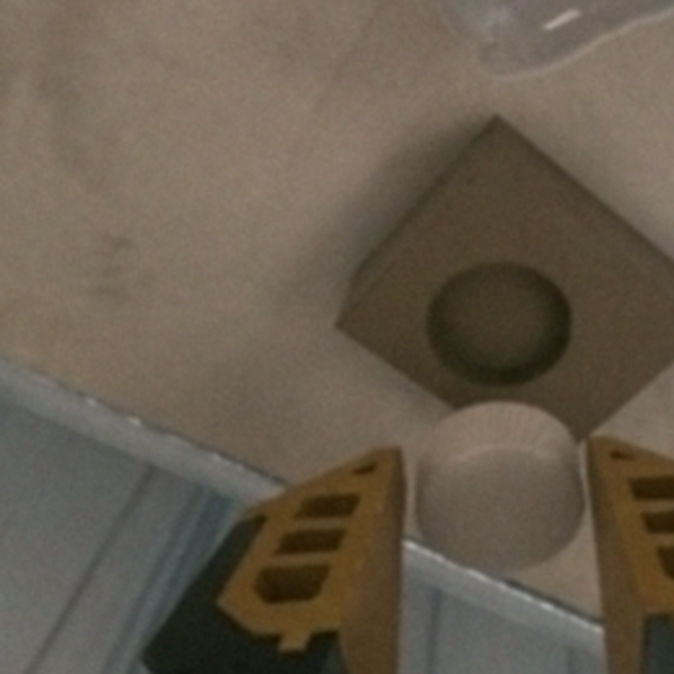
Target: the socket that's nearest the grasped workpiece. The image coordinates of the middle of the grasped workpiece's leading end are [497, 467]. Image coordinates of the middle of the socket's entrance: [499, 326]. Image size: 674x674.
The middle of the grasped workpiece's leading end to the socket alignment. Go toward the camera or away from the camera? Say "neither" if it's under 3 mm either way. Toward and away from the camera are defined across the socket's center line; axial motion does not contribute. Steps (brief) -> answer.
Leading end at [497, 467], socket at [499, 326]
Gap along the axis ≈ 31.4 mm
Pushed straight in, it lands at [499, 379]
Its miss has a component of 52.6 px away from the camera
Scale that way ≈ 3.29 px/mm
Offset = 52.6 / 3.29 = 16.0 mm
Answer: toward
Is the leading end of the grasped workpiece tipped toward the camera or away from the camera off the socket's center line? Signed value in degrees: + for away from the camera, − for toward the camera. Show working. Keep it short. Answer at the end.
If it were straight, the grasped workpiece would be seen about 43° from end-on
It's seen about 43° from end-on
Its rear end leans 43 - 43 = 0°
Answer: 0
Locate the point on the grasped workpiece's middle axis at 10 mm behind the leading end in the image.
[500, 501]
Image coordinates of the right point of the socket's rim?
[572, 328]
